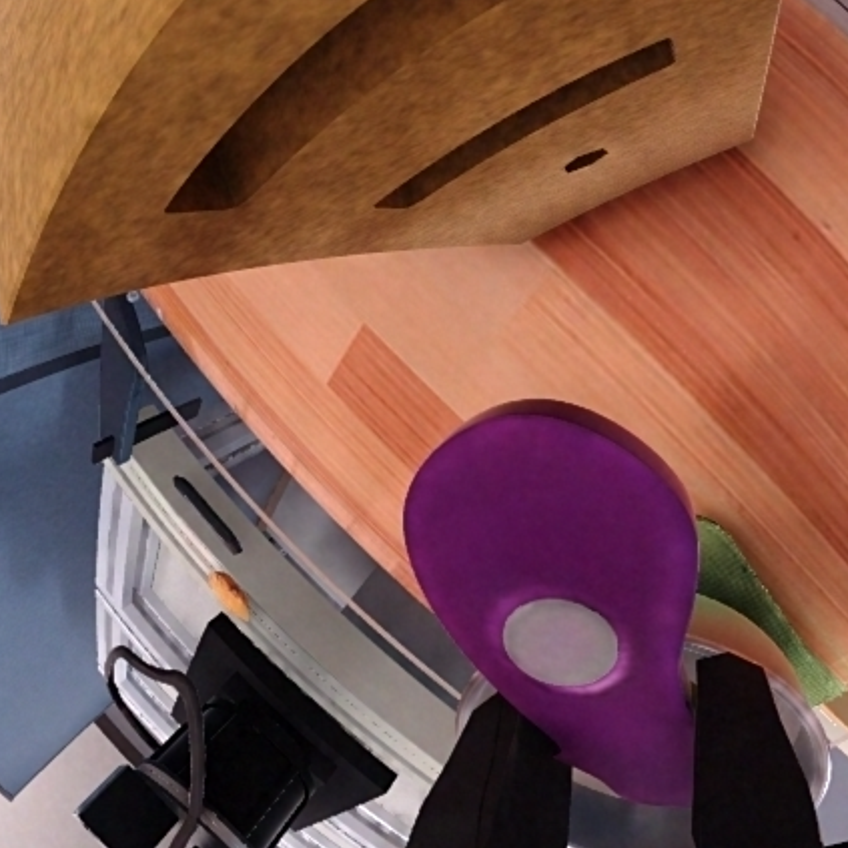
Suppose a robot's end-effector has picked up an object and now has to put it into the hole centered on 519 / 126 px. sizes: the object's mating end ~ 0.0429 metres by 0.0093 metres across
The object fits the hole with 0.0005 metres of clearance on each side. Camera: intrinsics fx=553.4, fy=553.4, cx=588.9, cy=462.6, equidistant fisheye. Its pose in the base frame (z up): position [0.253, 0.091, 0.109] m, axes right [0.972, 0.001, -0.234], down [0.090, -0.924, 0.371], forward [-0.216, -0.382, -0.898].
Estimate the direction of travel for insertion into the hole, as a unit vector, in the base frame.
[-0.43, 0.90, 0.00]
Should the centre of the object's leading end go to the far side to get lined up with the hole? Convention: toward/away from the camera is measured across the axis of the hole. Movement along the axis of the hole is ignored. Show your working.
Leading end at [480, 415], hole at [519, 126]
Gap along the axis ≈ 32.6 mm
Pushed straight in, it lands at [379, 202]
Its miss has a component of 9.2 px to the far side
Scale that way ≈ 2.44 px/mm
Offset = 9.2 / 2.44 = 3.8 mm
So: no
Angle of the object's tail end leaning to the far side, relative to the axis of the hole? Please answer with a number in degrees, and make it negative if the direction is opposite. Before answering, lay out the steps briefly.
If it were straight, the object would be seen about 95° from end-on
It's seen about 98° from end-on
Its tail end leans 98 - 95 = 3° to the far side, so its leading end points to the near side
So: 3
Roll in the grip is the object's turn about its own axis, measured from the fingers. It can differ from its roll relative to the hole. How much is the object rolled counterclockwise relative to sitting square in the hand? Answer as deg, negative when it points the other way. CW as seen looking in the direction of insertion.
-3
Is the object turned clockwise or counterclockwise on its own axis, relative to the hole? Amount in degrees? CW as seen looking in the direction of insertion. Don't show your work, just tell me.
6° clockwise
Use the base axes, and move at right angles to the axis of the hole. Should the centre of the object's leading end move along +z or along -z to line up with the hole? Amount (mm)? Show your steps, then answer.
Move right ≈ 20.8 mm, along [0.84, 0.40, -0.37]
Move to the far side ≈ -3.7 mm, along [-0.34, -0.16, -0.93]
z: 20.8 × -0.37 + -3.7 × -0.93 = -4.3 mm
So: 4.3 mm -z
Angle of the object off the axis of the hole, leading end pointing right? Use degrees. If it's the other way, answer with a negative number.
1
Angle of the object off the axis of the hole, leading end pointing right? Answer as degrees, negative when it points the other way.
1
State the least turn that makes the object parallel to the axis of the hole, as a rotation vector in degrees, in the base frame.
[-2, -1, 2]
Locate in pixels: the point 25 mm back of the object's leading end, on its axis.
[557, 566]
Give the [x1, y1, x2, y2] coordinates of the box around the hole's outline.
[369, 35, 678, 208]
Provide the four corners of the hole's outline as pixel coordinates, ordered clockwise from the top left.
[369, 207], [670, 35], [678, 62], [408, 208]
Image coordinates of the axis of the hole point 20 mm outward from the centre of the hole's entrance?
[584, 260]
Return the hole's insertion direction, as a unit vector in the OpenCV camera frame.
[-0.42, -0.87, -0.25]
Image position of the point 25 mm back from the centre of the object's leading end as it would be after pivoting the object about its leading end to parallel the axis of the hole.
[560, 568]
